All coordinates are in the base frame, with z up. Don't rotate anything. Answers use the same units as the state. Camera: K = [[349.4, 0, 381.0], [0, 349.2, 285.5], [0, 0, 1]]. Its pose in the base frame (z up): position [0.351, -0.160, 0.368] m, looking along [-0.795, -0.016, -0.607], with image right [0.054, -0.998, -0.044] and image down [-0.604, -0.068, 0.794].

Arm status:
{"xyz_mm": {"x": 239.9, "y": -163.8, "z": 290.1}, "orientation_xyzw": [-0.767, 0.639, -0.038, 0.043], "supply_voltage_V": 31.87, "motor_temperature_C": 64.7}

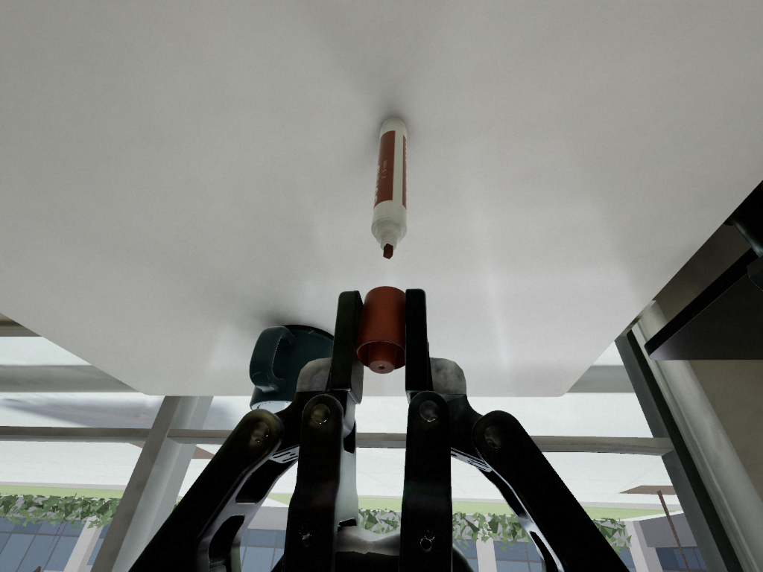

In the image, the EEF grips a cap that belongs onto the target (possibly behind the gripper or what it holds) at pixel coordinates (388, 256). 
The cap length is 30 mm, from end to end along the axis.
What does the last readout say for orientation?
[-0.767, 0.639, -0.038, 0.043]

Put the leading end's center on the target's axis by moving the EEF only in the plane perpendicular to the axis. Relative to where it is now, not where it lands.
{"x": -5.3, "y": 0.2, "z": 0.0}
